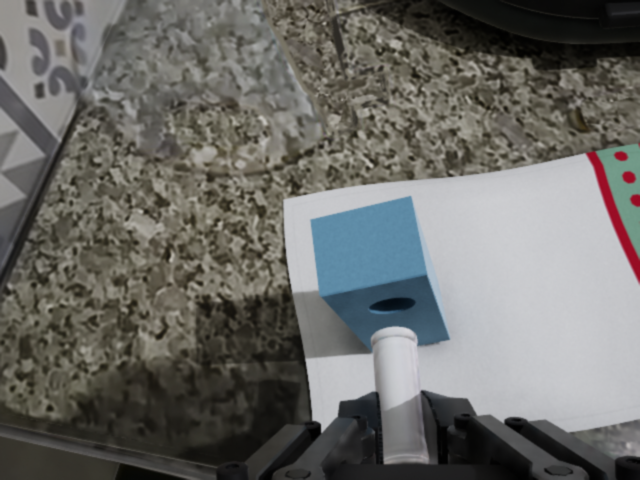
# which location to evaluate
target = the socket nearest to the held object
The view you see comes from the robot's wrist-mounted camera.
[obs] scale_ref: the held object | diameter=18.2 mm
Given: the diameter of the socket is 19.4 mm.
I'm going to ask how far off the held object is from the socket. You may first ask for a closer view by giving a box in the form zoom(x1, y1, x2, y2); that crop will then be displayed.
zoom(250, 210, 520, 480)
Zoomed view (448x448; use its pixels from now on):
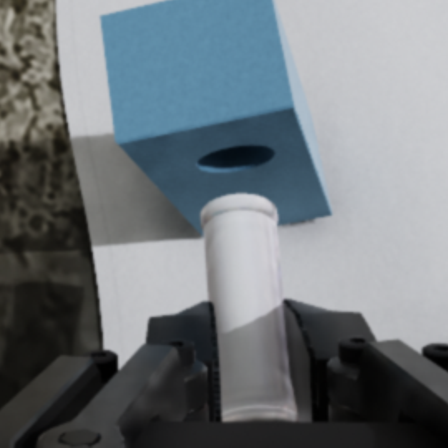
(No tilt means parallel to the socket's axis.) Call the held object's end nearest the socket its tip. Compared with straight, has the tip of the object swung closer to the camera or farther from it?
farther
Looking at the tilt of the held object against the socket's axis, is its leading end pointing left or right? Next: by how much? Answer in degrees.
4 degrees right
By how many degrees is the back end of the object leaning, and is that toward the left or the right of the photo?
4°, toward the left.
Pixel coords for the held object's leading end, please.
(238, 211)
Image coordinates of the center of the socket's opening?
(235, 159)
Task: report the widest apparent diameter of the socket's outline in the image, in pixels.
79
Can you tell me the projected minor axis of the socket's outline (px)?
24
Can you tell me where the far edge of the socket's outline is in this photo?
(237, 171)
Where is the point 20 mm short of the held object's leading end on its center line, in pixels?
(245, 289)
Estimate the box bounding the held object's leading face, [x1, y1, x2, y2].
[200, 192, 276, 229]
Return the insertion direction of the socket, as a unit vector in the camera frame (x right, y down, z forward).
[-0.11, -0.90, 0.42]
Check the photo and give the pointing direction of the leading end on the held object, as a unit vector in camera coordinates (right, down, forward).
[-0.01, -0.79, 0.61]
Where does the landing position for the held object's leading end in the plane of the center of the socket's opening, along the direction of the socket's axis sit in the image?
(229, 160)
